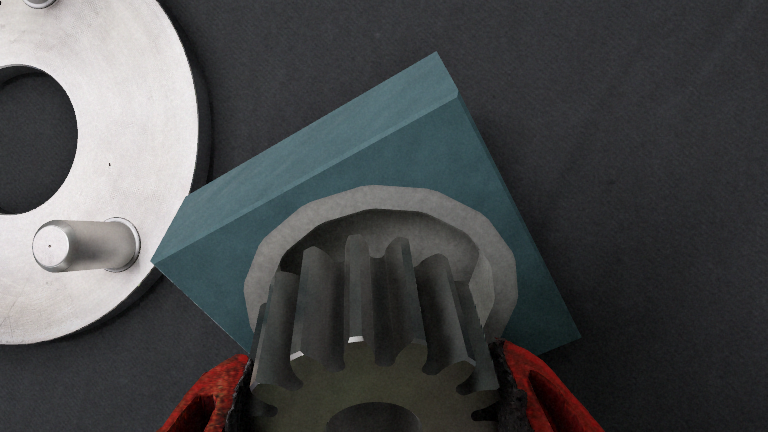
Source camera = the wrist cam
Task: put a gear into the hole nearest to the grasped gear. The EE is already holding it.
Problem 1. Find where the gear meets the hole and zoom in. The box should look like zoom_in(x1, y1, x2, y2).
zoom_in(130, 2, 560, 432)
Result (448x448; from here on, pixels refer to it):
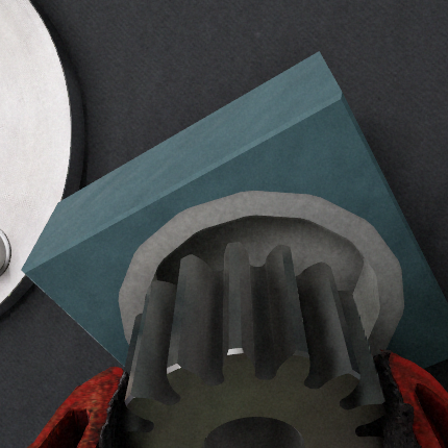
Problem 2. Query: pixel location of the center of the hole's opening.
(263, 314)
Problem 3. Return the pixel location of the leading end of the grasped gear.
(248, 331)
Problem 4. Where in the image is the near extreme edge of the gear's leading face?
(241, 240)
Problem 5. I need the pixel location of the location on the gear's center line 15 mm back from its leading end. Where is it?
(250, 395)
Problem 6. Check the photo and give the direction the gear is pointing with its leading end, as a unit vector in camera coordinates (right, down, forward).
[-0.06, -0.54, 0.84]
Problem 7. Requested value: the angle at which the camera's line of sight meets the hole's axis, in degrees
42.5°
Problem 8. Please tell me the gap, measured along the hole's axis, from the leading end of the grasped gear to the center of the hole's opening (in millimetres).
4.0 mm
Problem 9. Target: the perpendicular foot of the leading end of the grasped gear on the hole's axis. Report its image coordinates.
(264, 329)
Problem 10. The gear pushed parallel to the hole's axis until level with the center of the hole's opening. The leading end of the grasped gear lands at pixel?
(247, 317)
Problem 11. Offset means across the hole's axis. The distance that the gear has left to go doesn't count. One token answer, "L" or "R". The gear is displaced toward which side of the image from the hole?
L
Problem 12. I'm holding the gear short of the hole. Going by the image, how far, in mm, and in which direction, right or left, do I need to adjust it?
3.2 mm, right
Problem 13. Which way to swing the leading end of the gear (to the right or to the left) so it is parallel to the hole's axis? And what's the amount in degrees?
0.0°
